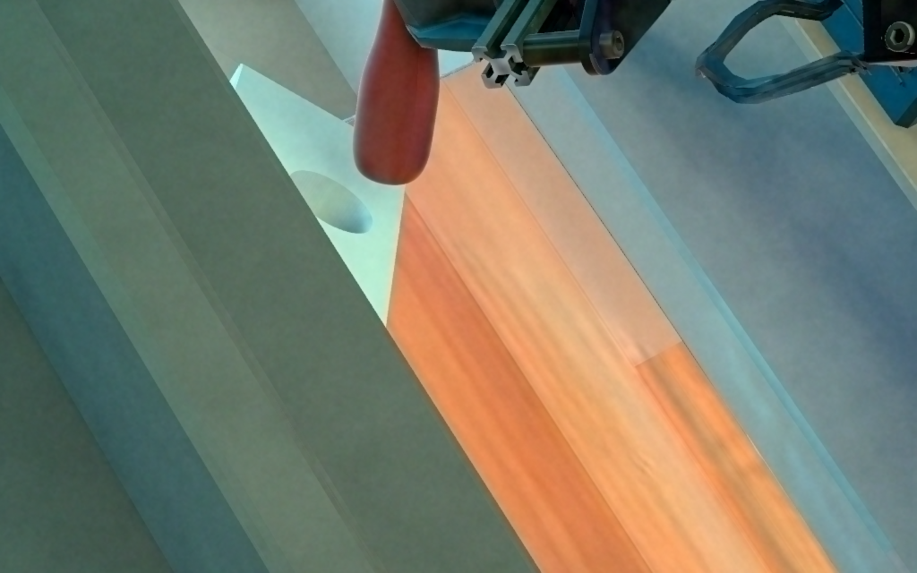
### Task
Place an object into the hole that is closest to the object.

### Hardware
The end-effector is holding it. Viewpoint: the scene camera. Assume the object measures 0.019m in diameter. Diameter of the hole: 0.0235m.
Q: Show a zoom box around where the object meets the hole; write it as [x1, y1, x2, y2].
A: [110, 0, 510, 400]
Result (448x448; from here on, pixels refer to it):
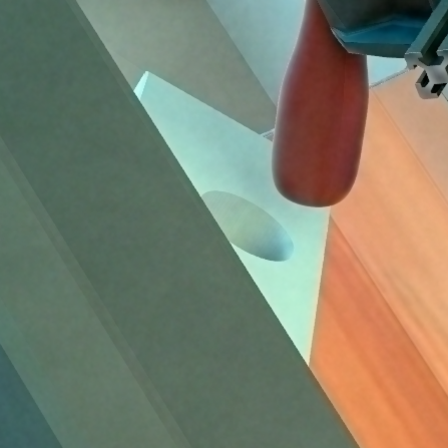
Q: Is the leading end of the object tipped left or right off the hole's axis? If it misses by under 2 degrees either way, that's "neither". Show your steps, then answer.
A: Leading end at (310, 191)
30 mm back along its center line: (328, 67)
If it were straight, that would be at (383, 82)
The difference has a component of 53.6 px left
At about 4.77 px/mm, that's 53.6 / 4.77 = 11.2 mm
Its back end leans asin(11.2 / 30) = 22° that way, so its leading end points right
Final answer: right
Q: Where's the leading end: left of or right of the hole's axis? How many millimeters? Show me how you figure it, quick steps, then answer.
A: Leading end at (310, 191), hole at (247, 225)
Gap along the axis ≈ 13.1 mm
Pushed straight in, it lands at (280, 237)
Its miss has a component of 34.0 px right
Scale that way ≈ 4.62 px/mm
Offset = 34.0 / 4.62 = 7.4 mm
Final answer: right, 7.4 mm
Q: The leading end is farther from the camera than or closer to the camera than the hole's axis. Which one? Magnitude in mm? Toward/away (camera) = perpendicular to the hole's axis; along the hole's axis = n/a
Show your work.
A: Leading end at (310, 191), hole at (247, 225)
Gap along the axis ≈ 13.1 mm
Pushed straight in, it lands at (280, 237)
Its miss has a component of 8.4 px farther from the camera
Scale that way ≈ 1.91 px/mm
Offset = 8.4 / 1.91 = 4.4 mm
Final answer: farther, 4.4 mm
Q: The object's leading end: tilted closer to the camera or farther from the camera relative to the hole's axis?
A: farther
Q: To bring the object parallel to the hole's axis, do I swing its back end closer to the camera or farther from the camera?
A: farther
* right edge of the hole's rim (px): (292, 255)
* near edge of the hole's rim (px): (234, 244)
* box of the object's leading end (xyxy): [273, 172, 348, 210]
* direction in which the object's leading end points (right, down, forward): [-0.14, 0.84, 0.53]
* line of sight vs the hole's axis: 65 degrees
